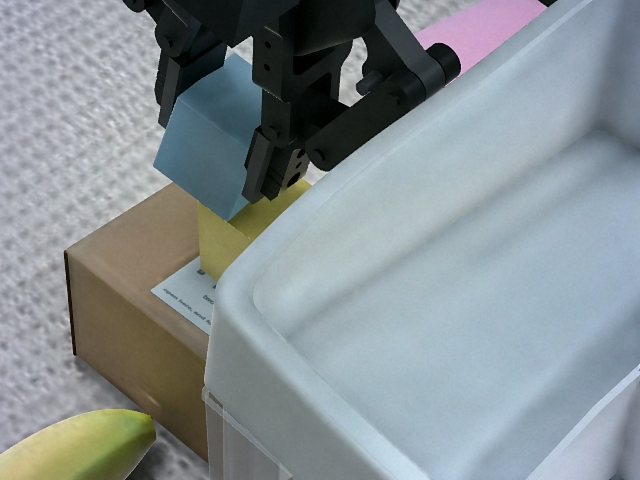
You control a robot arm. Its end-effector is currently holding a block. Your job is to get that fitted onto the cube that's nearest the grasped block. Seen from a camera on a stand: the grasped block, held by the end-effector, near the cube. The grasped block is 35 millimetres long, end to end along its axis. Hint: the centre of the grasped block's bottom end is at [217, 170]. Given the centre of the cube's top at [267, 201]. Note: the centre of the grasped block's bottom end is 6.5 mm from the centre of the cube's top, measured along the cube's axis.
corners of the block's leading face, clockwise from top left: [151, 166], [207, 120], [280, 174], [226, 223]
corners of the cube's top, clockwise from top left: [196, 199], [268, 153], [338, 203], [266, 252]
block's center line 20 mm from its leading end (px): [232, 132]
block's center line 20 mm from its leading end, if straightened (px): [216, 127]
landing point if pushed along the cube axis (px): [217, 184]
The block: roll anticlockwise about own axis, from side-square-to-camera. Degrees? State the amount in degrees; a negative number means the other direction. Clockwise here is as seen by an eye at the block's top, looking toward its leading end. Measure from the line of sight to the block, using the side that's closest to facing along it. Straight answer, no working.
-20
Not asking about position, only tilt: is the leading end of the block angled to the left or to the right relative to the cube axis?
left
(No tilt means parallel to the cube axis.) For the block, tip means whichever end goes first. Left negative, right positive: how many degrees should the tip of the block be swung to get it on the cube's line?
16°
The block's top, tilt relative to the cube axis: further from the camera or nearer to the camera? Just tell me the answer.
nearer
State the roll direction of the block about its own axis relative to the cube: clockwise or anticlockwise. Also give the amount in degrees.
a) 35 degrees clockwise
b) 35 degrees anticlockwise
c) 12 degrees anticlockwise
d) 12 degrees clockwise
c
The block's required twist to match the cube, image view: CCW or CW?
CW
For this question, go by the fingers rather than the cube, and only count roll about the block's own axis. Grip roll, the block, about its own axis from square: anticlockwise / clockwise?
anticlockwise
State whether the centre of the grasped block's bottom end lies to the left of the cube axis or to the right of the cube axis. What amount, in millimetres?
17.7 mm left
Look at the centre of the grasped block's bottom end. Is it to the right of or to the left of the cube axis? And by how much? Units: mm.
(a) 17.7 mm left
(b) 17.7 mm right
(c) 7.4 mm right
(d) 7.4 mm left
a
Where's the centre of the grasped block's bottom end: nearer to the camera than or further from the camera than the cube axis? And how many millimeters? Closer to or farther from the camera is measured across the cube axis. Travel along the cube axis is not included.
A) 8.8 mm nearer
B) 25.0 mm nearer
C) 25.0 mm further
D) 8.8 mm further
D
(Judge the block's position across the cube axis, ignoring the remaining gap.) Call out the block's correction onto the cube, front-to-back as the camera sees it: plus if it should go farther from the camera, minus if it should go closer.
-8.8 mm
